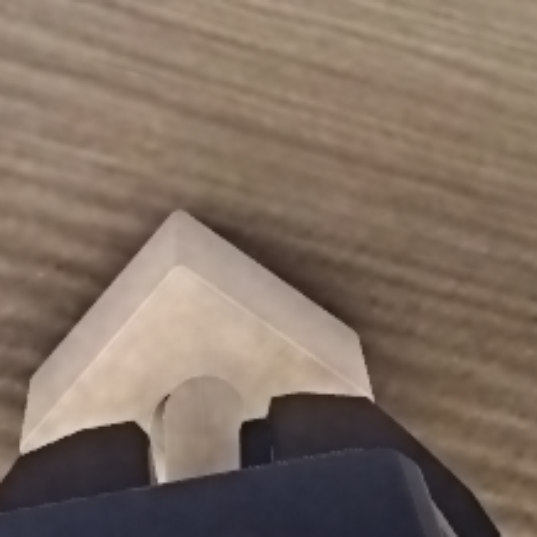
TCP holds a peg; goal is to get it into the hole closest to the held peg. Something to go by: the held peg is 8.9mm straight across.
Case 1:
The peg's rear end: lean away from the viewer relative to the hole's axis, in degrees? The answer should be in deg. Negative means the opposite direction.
-3
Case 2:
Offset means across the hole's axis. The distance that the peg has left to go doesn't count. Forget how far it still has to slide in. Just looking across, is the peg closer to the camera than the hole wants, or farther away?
closer
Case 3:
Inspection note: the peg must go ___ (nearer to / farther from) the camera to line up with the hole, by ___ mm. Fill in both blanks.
Farther from, 7 mm
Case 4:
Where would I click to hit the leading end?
(204, 411)
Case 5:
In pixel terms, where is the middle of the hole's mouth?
(192, 428)
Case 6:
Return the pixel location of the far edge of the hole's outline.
(194, 466)
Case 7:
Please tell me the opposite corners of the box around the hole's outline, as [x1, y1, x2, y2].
[150, 389, 235, 466]
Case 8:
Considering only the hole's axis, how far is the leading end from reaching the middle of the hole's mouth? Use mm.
9 mm
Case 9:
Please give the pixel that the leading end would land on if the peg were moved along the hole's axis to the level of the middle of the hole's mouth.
(202, 371)
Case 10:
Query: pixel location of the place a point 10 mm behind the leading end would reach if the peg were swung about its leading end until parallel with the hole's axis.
(207, 459)
